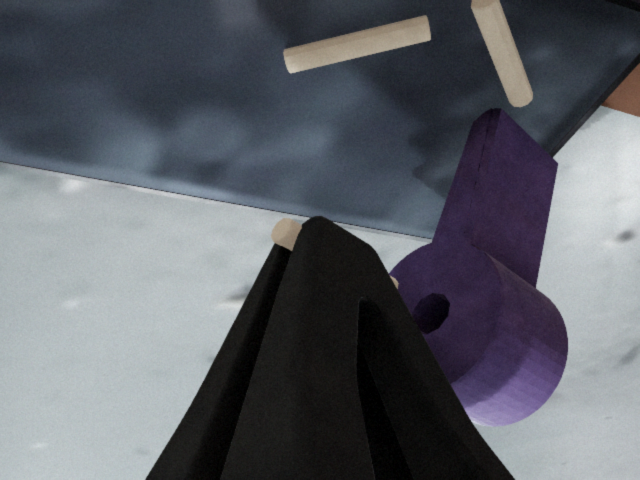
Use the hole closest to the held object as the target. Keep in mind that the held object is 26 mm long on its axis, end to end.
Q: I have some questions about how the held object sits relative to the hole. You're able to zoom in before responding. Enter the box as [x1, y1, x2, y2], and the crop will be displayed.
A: [270, 140, 530, 400]
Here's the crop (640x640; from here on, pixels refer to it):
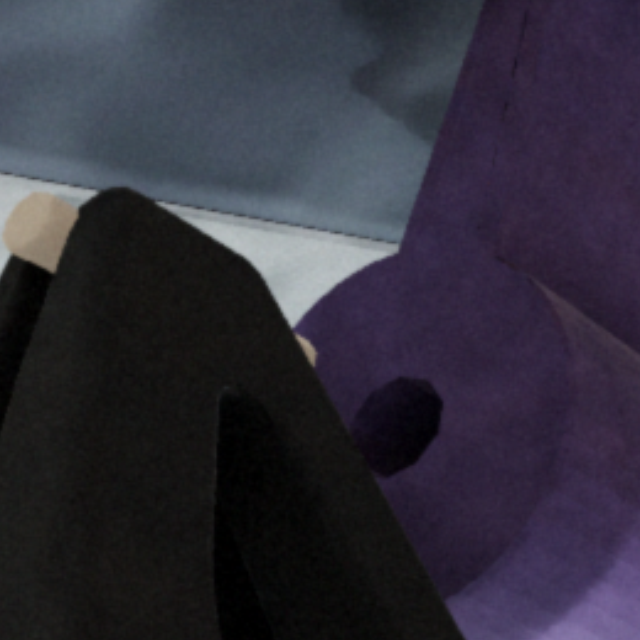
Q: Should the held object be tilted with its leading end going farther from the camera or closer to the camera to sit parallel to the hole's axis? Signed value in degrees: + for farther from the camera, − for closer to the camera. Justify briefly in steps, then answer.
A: If it were straight, the held object would be seen about 45° from end-on
It's seen about 45° from end-on
Its tail end leans 45 - 45 = 0°
Final answer: 0
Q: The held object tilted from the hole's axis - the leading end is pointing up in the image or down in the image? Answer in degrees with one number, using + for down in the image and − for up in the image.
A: -1
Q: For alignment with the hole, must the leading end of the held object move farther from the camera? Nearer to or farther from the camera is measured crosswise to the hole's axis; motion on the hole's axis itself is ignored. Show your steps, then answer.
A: Leading end at (292, 367), hole at (393, 427)
Gap along the axis ≈ 16.8 mm
Pushed straight in, it lands at (427, 445)
Its miss has a component of 38.9 px closer to the camera
Scale that way ≈ 9.98 px/mm
Offset = 38.9 / 9.98 = 3.9 mm
Final answer: Yes
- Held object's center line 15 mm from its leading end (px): (149, 288)
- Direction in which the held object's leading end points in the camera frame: [0.68, 0.39, 0.62]
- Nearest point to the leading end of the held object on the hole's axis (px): (258, 349)
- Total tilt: 1°
